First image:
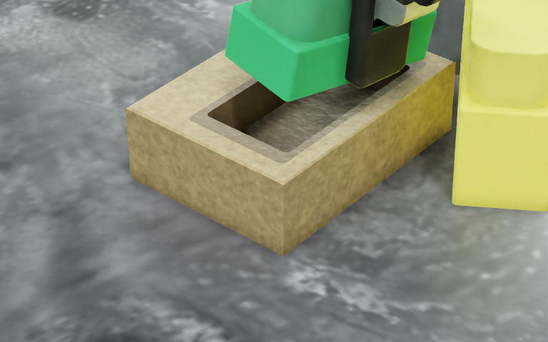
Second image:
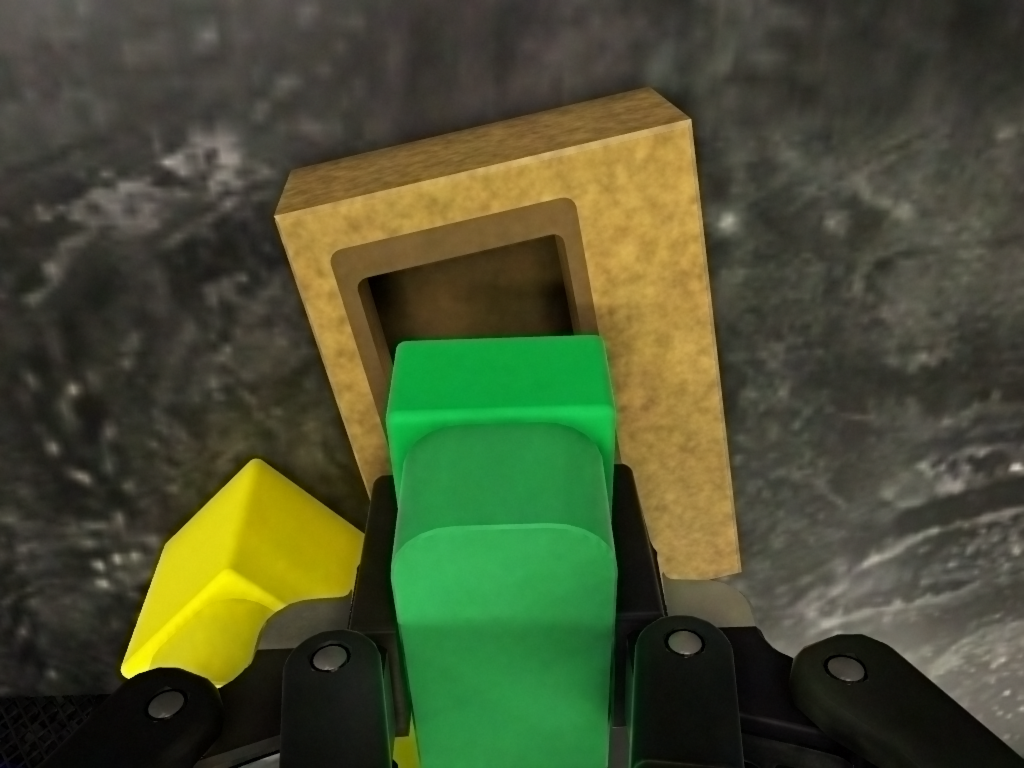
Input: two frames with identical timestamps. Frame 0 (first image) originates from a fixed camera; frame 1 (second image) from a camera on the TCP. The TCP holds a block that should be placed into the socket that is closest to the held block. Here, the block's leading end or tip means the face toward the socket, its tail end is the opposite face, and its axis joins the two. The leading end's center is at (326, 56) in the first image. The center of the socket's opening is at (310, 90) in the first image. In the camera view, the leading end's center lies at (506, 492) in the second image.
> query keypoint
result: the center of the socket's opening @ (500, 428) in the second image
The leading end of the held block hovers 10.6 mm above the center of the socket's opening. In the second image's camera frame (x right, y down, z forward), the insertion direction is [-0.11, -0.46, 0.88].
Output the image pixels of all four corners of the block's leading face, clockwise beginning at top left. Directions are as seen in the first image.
(222, 54), (362, 15), (426, 58), (286, 103)
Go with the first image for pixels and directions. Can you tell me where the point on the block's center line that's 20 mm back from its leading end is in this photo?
(338, 3)
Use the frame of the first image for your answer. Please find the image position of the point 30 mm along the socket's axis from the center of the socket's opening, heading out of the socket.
(312, 11)
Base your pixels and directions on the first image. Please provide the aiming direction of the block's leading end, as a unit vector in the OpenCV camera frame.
[-0.17, 0.81, 0.56]
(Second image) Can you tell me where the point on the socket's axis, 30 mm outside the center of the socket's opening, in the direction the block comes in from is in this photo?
(520, 528)
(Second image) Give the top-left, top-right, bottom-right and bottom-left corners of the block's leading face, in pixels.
(395, 340), (604, 333), (595, 613), (429, 618)
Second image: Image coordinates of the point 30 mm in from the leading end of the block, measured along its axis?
(508, 633)
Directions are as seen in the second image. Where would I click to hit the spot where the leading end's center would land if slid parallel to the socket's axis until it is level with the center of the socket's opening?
(500, 459)
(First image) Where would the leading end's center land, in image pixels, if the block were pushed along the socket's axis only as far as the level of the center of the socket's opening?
(326, 83)
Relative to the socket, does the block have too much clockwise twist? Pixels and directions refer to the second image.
Yes.
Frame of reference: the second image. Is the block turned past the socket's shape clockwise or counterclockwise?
clockwise
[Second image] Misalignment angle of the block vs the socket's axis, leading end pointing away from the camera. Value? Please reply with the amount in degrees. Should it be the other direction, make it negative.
-8
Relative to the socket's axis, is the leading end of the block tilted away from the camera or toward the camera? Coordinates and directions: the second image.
Toward
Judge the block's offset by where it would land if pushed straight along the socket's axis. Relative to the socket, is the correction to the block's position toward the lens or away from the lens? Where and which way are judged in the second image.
Toward the lens
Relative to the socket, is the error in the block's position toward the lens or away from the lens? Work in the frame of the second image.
Away from the lens
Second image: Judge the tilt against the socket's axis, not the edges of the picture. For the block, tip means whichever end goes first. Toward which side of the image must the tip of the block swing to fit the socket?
Left
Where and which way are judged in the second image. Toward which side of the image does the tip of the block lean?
Right
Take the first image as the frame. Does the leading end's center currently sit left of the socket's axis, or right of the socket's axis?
Right
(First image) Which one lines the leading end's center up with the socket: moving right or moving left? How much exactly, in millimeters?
Left, 5.0 mm
